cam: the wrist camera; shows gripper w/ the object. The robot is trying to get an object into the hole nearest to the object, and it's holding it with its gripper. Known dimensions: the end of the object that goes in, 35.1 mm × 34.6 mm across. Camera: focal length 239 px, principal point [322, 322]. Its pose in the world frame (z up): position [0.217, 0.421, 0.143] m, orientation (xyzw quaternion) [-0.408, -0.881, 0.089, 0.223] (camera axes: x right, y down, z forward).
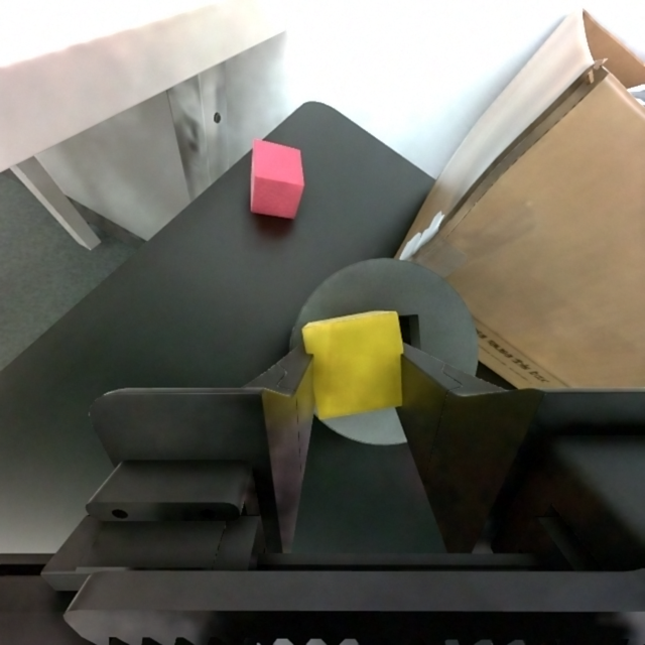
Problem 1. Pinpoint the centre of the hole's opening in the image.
[384, 353]
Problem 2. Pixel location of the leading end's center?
[347, 350]
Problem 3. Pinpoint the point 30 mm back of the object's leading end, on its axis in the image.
[354, 363]
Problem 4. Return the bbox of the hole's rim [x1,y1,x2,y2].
[345, 313, 424, 391]
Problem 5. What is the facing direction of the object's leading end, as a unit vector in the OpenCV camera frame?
[0.01, -0.06, 1.00]
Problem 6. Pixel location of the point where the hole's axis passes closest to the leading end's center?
[385, 353]
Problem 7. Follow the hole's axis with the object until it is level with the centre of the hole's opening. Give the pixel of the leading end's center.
[347, 349]
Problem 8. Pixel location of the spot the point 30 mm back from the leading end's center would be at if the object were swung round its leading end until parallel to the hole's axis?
[355, 362]
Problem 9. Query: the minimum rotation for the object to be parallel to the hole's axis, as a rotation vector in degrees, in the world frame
[0, -1, 0]
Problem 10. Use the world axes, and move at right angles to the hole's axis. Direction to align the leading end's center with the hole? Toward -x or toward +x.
-x
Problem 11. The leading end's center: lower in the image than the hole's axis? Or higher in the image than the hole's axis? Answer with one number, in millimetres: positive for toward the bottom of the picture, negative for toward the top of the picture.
-1.7
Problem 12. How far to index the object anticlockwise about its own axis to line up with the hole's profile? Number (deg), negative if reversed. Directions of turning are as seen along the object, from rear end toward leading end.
-4.7
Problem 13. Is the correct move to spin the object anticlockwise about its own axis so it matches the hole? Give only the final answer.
no
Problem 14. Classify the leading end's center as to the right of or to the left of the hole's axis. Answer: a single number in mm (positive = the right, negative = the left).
-19.3
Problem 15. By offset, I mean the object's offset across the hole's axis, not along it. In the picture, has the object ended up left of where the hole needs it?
Yes
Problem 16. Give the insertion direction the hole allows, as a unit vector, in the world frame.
[-0.49, 0.00, -0.87]
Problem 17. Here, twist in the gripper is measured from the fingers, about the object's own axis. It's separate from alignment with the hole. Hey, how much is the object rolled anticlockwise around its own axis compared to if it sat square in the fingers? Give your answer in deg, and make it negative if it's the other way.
9.9
